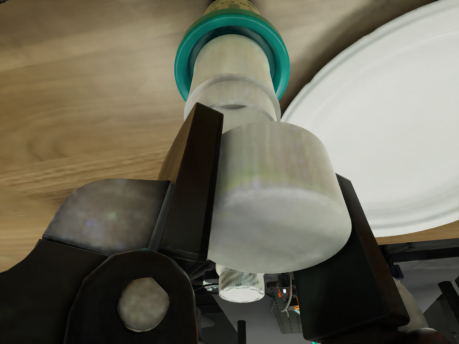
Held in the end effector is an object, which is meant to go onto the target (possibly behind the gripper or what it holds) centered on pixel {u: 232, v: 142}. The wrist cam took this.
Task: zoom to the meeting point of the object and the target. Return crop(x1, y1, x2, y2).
crop(130, 10, 390, 270)
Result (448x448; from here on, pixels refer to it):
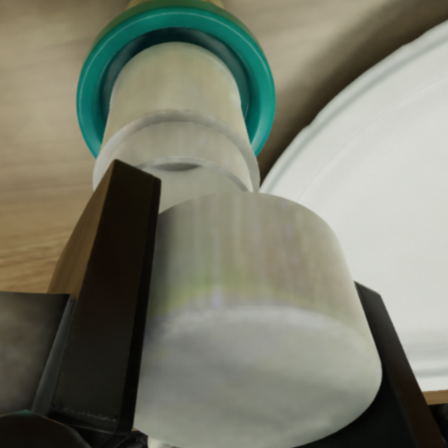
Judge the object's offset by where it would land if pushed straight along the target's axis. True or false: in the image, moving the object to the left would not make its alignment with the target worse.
True
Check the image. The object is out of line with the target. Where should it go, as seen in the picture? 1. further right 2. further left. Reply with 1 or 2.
2
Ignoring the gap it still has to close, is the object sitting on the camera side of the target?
Yes
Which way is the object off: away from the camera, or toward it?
toward
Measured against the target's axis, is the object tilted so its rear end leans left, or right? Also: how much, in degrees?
1° left
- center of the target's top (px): [176, 228]
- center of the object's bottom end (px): [229, 281]
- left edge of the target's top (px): [95, 232]
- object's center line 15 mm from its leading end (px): [237, 366]
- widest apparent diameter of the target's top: 162 px
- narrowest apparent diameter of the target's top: 126 px
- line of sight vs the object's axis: 46°
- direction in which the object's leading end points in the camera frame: [0.02, -0.71, 0.70]
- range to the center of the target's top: 8.6 cm
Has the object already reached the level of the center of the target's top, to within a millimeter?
no
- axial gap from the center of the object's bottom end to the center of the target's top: 18.0 mm
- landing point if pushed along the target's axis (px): [221, 208]
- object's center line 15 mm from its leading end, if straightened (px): [238, 367]
